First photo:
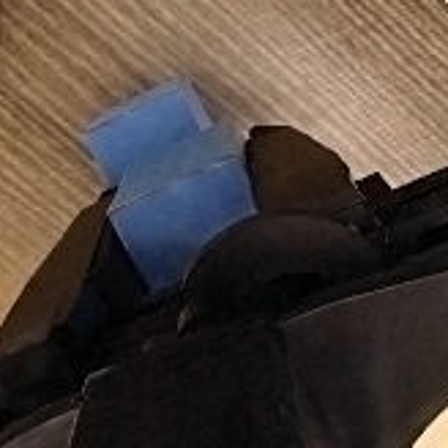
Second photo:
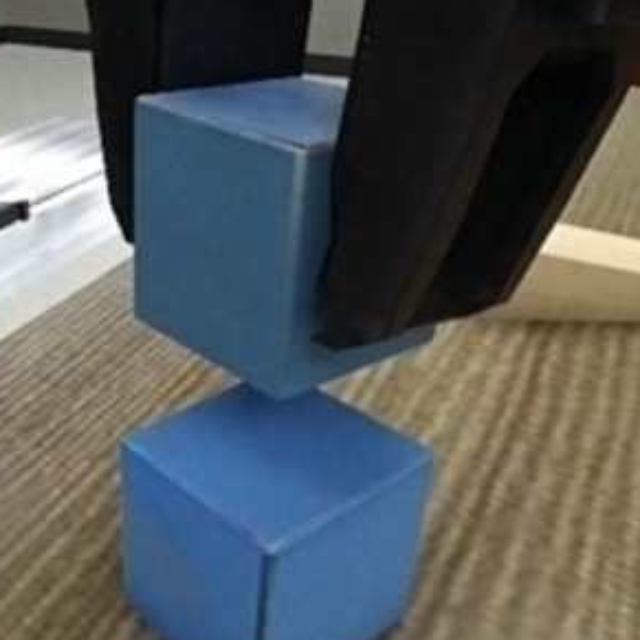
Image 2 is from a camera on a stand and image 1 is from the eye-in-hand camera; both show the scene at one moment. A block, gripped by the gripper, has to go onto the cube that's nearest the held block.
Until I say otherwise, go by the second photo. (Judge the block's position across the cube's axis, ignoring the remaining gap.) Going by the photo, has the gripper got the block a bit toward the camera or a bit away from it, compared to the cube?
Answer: A bit away from the camera, 14.0 mm.

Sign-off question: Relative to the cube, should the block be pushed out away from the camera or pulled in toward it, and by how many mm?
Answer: In toward the camera, 14.0 mm
